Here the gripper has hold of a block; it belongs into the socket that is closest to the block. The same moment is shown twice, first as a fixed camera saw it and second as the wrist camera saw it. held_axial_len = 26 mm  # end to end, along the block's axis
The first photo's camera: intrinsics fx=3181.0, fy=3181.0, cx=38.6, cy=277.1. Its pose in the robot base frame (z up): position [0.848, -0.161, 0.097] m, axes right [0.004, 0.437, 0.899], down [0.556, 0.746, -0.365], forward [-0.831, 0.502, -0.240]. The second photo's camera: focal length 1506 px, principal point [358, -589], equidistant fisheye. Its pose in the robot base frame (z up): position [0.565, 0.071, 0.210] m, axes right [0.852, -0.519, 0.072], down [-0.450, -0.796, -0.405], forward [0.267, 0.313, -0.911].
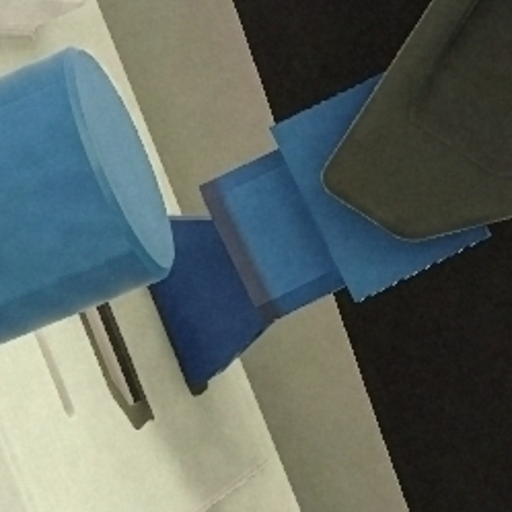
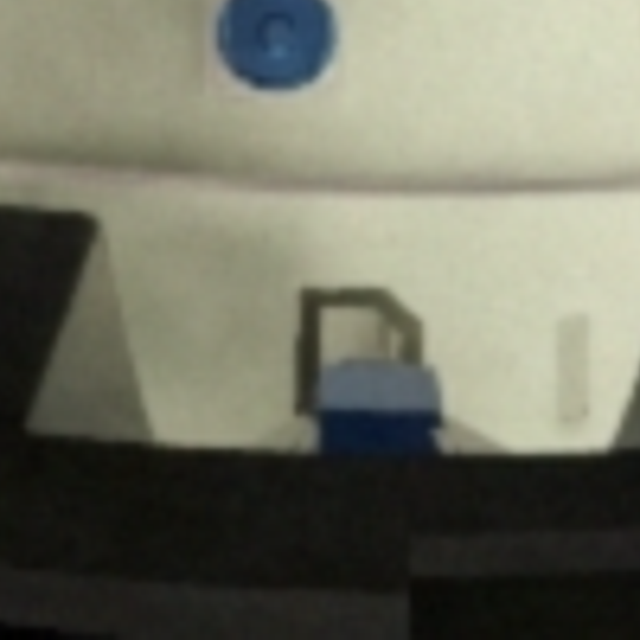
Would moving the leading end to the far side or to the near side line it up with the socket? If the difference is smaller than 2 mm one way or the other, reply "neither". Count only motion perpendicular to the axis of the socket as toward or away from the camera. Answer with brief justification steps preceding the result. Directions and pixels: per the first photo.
The first photo: leading end at [233, 255], socket at [102, 328]
The second photo: leading end at [374, 424], socket at [359, 376]
Let g be the gap along the axis, d the offset away from the first photo's camera, and s the offset downward in the first photo
s ≈ -2.2 mm
In the first photo it looks 16.6 mm out along the axis: 0.97 g + 0.23 d = 16.6
In the second photo it looks -0.2 mm across the axis (right is positive): -0.95 d + 0.32 s = -0.2
Solving: g = 17.2 mm, d = -0.5 mm
Answer: neither
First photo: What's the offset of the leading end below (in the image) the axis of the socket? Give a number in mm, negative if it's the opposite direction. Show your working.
Leading end at [233, 255], socket at [102, 328]
Gap along the axis ≈ 17.1 mm
Pushed straight in, it lands at [94, 311]
Its miss has a component of 19.2 px toward the top of the picture
Scale that way ≈ 8.89 px/mm
Offset = 19.2 / 8.89 = 2.2 mm
Answer: -2.2
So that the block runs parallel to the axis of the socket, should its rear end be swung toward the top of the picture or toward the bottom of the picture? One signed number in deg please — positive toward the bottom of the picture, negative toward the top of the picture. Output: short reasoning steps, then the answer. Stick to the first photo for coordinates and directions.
Leading end at [233, 255]
10 mm back along its center line: [314, 215]
If it were straight, that would be at [316, 221]
The difference has a component of 6.7 px toward the top of the picture
At about 9.05 px/mm, that's 6.7 / 9.05 = 0.7 mm
Its rear end leans asin(0.7 / 10) = 4° that way, so its leading end points toward the bottom of the picture
Answer: 4
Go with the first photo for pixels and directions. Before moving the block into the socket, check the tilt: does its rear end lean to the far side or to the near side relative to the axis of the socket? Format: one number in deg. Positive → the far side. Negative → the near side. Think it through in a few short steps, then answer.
If it were straight, the block would be seen about 80° from end-on
It's seen about 84° from end-on
Its rear end leans 84 - 80 = 4° to the far side, so its leading end points to the near side
Answer: 4
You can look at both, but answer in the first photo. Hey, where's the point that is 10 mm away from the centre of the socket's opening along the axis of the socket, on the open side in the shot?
[183, 296]
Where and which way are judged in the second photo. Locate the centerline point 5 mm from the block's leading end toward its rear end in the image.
[374, 438]
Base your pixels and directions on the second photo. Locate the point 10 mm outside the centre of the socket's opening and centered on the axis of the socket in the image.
[365, 393]
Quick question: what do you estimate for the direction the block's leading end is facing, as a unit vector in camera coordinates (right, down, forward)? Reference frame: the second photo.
[0.01, 0.34, 0.94]
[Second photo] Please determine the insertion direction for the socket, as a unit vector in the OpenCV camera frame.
[-0.07, 0.41, 0.91]
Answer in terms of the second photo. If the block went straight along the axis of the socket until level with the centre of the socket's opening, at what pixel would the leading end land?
[362, 392]
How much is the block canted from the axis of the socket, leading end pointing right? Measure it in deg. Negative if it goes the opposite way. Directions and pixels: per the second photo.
5
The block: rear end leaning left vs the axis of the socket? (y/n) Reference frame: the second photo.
yes
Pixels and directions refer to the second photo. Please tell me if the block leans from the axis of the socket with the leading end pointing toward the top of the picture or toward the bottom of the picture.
up
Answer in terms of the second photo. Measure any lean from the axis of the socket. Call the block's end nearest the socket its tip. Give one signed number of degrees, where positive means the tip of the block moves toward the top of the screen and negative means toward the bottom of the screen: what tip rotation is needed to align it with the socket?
-4
